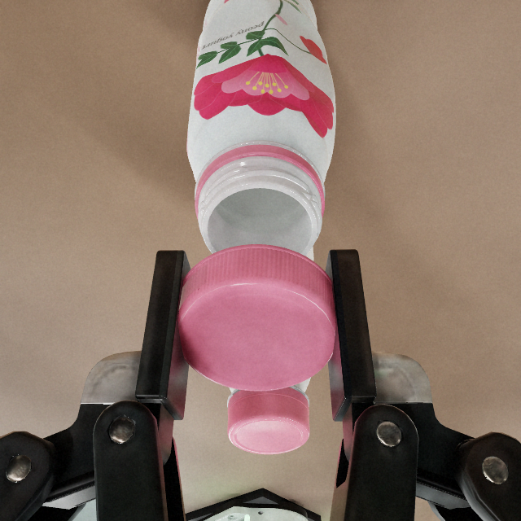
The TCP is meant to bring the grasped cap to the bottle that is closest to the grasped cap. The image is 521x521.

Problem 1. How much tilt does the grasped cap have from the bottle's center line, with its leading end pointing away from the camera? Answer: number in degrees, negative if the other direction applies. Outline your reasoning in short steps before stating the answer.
Leading end at (257, 308)
10 mm back along its center line: (256, 337)
If it were straight, that would be at (257, 339)
The difference has a component of 2.1 px towards the camera
At about 2.58 px/mm, that's 2.1 / 2.58 = 0.8 mm
Its rear end leans asin(0.8 / 10) = 5° that way, so its leading end points away from the camera
Answer: 5
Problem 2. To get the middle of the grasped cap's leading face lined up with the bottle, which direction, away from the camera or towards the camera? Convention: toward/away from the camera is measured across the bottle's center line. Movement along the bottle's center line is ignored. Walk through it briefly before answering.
Leading end at (257, 308), bottle at (259, 232)
Gap along the axis ≈ 26.7 mm
Pushed straight on, it lands at (258, 241)
Its miss has a component of 9.2 px away from the camera
Scale that way ≈ 2.59 px/mm
Offset = 9.2 / 2.59 = 3.6 mm
Answer: towards
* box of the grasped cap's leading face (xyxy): [177, 243, 337, 360]
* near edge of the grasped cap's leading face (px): (257, 243)
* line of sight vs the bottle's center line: 39 degrees
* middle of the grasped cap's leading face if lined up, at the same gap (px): (259, 299)
